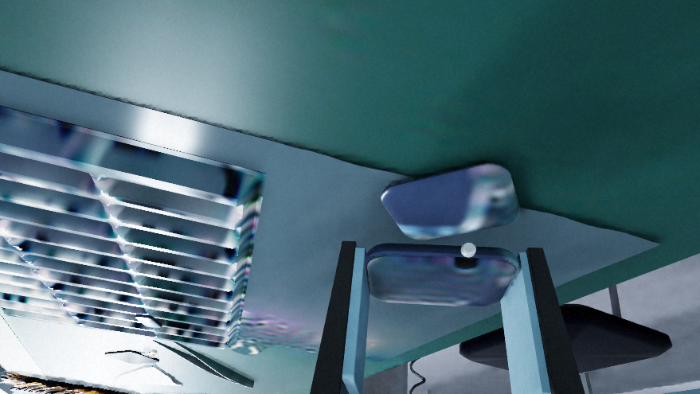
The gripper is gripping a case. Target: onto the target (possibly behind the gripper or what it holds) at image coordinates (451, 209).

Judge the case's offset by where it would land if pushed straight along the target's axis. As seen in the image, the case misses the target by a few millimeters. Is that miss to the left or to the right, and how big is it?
To the left, 5.5 mm

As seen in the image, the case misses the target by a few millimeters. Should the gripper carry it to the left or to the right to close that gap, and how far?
To the right, 5.5 mm

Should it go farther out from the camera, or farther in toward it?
Farther out from the camera, 8.0 mm.

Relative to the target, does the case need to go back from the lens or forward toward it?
Back from the lens, 8.0 mm.

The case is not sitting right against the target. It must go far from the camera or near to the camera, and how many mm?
Far from the camera, by 8.0 mm.
